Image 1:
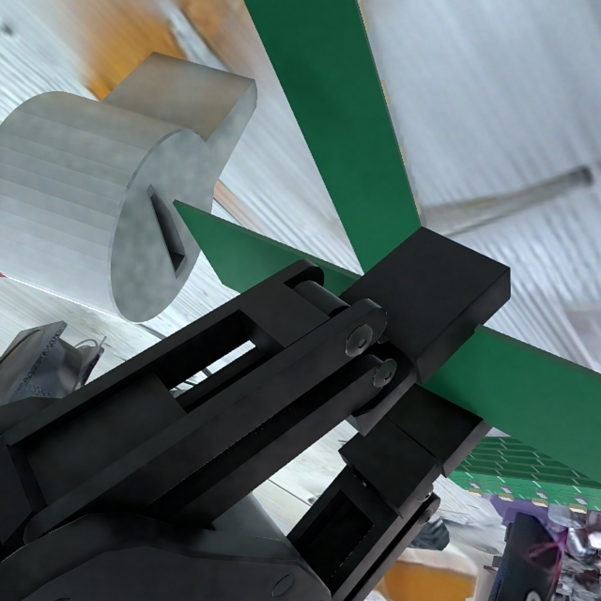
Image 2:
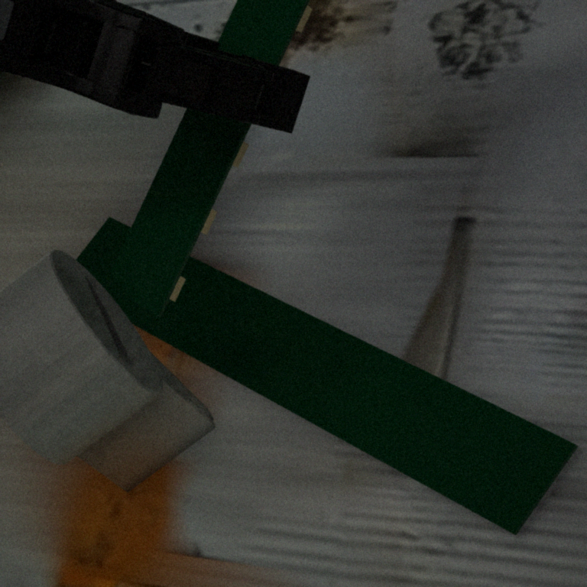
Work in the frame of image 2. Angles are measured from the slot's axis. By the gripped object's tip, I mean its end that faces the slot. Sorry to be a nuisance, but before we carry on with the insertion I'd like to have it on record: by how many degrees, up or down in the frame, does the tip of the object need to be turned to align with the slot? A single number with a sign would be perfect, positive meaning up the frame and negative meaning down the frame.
+28°

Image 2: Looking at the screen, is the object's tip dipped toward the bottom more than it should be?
Yes

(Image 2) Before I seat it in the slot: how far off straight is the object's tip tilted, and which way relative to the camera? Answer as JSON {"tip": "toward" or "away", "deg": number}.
{"tip": "toward", "deg": 4}

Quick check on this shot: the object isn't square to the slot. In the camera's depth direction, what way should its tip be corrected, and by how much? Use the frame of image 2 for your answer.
Away from the camera, 4°
